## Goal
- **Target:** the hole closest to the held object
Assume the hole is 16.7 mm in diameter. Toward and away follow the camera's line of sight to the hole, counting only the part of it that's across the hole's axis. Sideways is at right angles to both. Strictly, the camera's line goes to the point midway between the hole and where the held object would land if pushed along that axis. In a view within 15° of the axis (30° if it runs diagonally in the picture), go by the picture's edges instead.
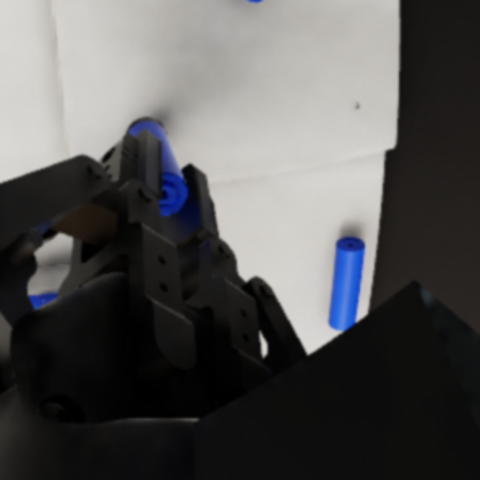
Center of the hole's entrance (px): (145, 136)
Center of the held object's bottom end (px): (146, 139)
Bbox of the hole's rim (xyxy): [125, 117, 166, 156]
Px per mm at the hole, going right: 2.5
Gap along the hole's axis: 2.1 mm
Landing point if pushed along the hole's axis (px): (145, 137)
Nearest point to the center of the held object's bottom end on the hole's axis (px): (146, 138)
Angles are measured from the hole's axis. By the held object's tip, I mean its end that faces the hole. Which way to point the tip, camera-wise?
Away from the camera.
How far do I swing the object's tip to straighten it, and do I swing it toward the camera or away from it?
2°, away from the camera
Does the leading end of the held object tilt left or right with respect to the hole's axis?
Right
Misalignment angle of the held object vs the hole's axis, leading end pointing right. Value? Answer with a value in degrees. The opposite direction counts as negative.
4
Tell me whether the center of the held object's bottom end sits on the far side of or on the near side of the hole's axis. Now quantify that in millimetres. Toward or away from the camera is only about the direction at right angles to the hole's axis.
Far side, 0.2 mm
